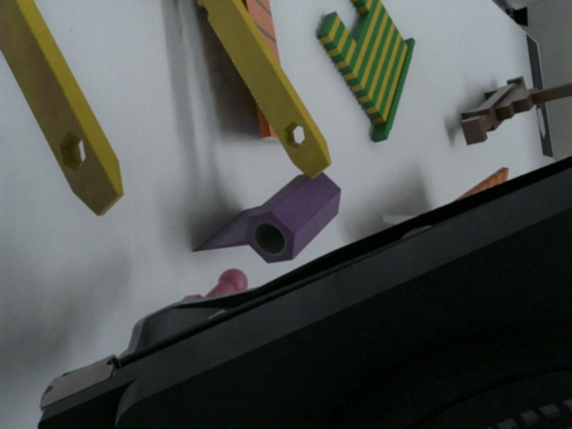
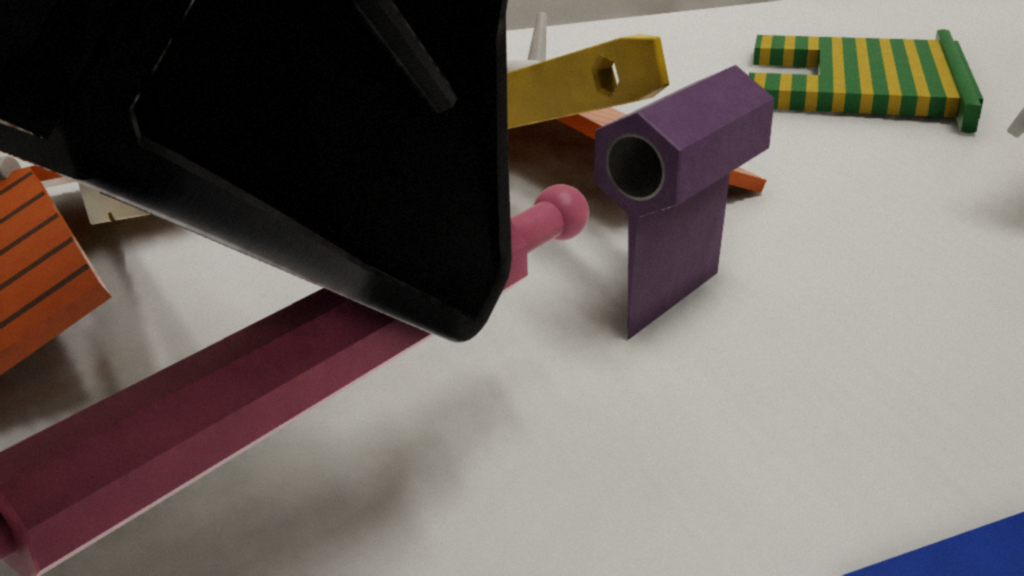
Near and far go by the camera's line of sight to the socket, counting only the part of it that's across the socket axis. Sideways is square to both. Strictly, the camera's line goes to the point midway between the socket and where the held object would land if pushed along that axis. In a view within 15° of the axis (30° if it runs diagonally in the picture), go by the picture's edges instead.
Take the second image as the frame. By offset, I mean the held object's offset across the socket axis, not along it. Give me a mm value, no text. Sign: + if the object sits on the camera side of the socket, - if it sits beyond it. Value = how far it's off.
2.3
